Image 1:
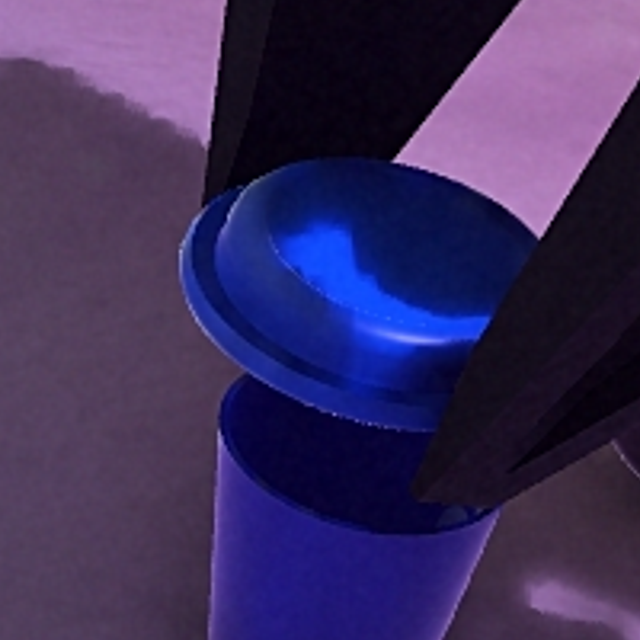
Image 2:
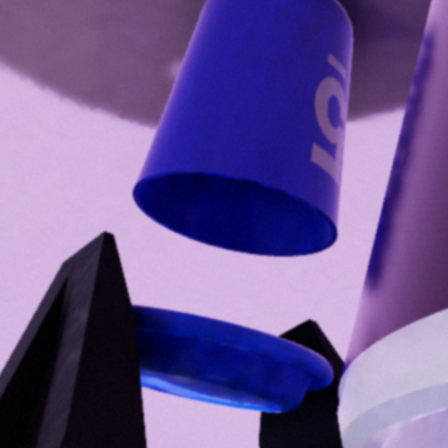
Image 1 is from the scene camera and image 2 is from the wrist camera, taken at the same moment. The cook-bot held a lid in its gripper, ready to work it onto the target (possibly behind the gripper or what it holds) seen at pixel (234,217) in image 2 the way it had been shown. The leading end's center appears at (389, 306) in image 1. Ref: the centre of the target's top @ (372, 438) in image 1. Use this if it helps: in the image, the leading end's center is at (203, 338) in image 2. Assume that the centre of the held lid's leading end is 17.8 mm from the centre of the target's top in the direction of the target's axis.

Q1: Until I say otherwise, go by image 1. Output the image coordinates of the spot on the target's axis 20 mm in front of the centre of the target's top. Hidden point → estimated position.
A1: (412, 273)

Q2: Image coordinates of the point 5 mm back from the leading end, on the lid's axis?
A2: (399, 262)

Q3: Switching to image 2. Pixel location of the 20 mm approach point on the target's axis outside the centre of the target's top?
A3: (204, 349)

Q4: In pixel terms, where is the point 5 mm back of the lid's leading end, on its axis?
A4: (195, 373)

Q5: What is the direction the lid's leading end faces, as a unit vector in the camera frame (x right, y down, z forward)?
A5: [0.21, -0.92, 0.35]

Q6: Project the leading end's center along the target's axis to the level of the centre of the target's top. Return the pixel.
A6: (229, 224)

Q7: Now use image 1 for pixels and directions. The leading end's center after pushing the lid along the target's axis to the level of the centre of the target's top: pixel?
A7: (355, 452)

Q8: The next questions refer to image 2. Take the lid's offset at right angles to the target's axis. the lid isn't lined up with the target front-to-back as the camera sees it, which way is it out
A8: back, away from the camera

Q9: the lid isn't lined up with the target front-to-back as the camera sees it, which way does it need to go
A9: forward, toward the camera

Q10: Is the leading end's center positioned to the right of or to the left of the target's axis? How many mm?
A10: 0 mm

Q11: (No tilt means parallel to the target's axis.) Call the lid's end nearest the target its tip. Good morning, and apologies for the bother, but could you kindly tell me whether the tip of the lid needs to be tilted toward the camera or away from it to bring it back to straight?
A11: Away

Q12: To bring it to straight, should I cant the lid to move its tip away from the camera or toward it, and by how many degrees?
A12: Tip away from the camera, 4°
